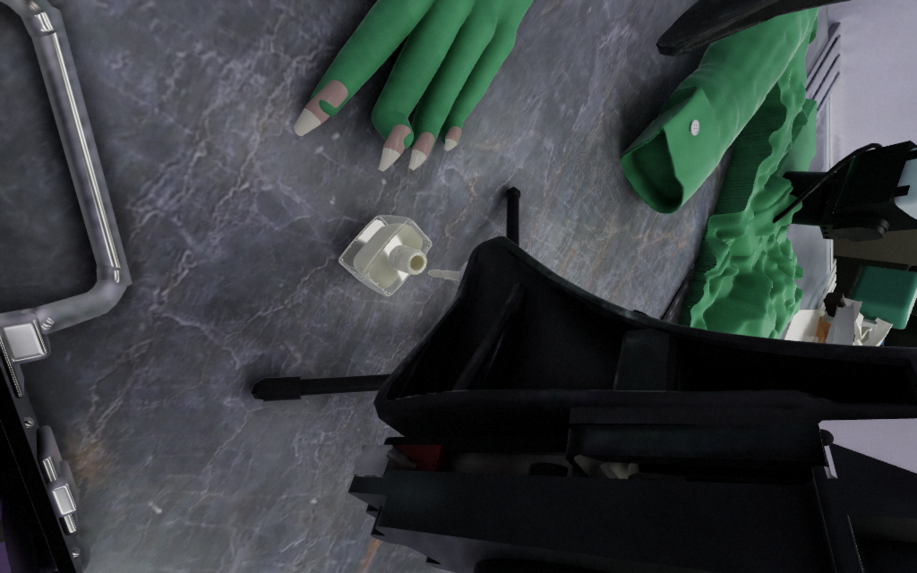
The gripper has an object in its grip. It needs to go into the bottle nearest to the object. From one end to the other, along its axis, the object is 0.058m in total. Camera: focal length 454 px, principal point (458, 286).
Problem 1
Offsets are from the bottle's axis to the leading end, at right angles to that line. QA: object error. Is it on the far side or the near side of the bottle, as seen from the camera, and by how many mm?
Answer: Far side, 3 mm
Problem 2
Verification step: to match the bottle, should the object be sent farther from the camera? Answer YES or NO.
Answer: NO
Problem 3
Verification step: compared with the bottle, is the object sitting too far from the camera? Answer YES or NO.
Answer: YES
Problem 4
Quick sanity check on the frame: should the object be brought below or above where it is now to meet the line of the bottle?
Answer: Above
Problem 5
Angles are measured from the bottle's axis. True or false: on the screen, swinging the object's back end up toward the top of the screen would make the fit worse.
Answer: True
